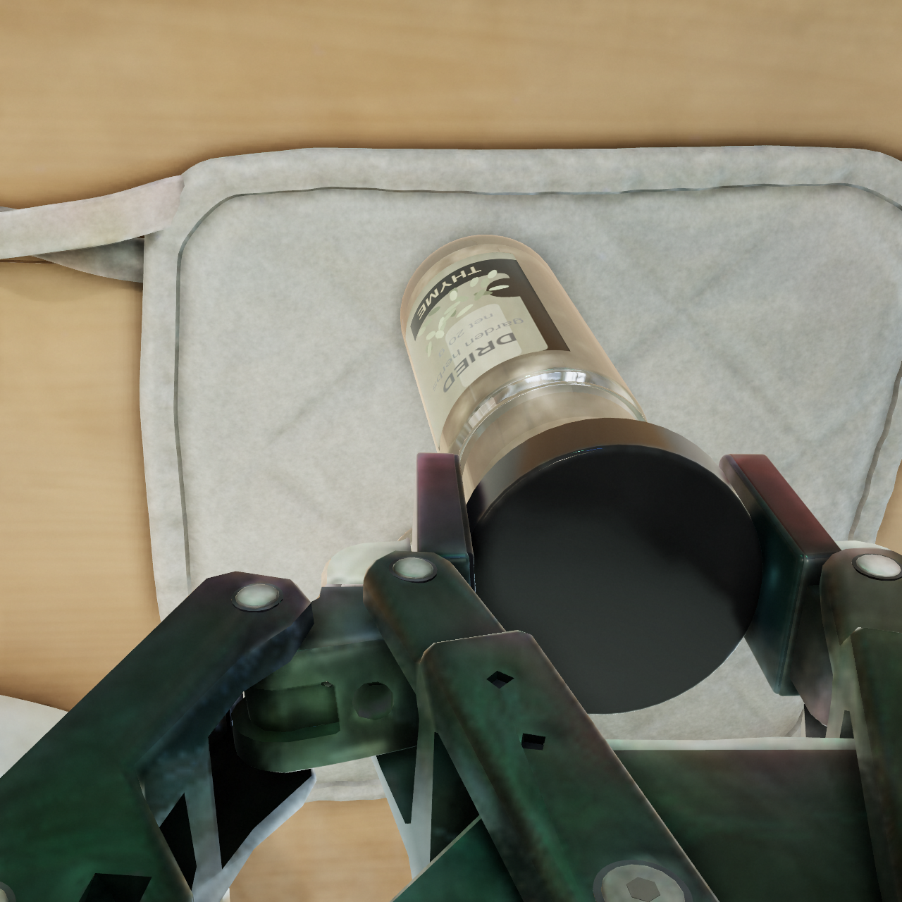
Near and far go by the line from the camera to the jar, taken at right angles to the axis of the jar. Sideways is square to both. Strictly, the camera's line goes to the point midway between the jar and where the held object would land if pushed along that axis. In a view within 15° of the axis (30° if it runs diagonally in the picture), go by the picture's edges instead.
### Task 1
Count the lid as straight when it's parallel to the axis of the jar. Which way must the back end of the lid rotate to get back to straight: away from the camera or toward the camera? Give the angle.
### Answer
Away from the camera, 11°

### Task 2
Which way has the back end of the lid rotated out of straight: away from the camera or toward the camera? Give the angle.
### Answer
Toward the camera, 11°

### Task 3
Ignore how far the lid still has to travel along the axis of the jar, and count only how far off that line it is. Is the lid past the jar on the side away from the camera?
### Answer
No

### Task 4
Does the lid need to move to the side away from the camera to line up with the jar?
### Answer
Yes

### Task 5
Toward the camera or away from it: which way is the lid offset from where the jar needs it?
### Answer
Toward

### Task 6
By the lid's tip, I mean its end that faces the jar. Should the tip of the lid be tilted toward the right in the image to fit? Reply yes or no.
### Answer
no
